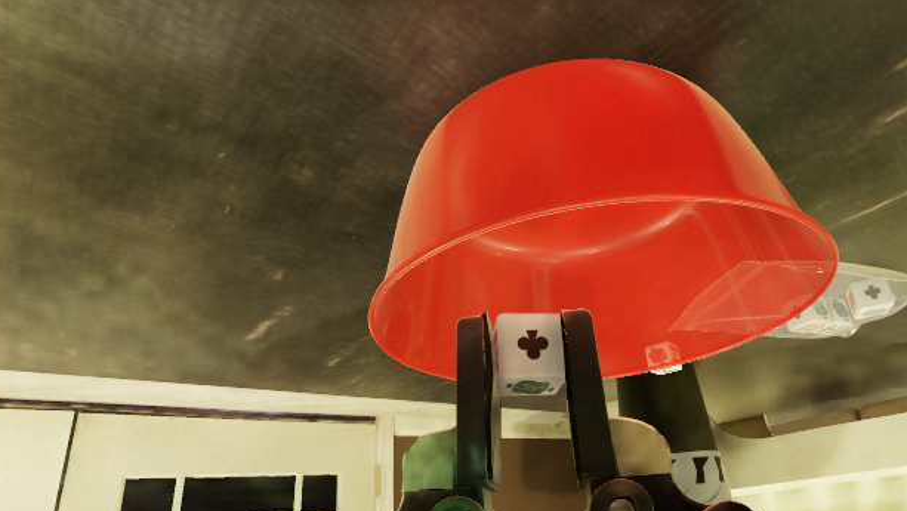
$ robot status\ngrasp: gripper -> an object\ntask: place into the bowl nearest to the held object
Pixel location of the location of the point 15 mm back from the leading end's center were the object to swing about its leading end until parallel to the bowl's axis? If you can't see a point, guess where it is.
x=532, y=383
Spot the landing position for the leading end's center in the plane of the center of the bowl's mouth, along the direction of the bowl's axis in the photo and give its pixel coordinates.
x=525, y=316
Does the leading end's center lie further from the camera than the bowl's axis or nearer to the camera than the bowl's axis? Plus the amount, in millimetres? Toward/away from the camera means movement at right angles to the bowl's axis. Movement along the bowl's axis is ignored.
nearer, 12.0 mm
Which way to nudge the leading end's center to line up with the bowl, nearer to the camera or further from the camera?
further
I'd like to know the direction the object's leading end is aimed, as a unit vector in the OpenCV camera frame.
[-0.08, -0.92, 0.38]
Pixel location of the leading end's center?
x=526, y=324
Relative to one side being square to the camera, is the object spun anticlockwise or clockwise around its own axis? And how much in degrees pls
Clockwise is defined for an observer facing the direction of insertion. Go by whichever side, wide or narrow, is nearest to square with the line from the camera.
clockwise, 9 deg
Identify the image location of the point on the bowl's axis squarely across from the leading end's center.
x=600, y=331
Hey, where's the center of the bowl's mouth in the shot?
x=599, y=323
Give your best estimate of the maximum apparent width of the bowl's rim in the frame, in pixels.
461 px
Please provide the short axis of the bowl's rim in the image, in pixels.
171 px
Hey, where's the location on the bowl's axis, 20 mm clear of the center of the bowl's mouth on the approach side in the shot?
x=610, y=396
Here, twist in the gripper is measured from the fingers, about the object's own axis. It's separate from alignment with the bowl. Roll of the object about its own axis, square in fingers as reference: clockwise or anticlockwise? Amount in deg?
clockwise, 11 deg
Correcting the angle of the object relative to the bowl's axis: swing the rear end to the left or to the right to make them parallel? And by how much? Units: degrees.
right, 2 deg
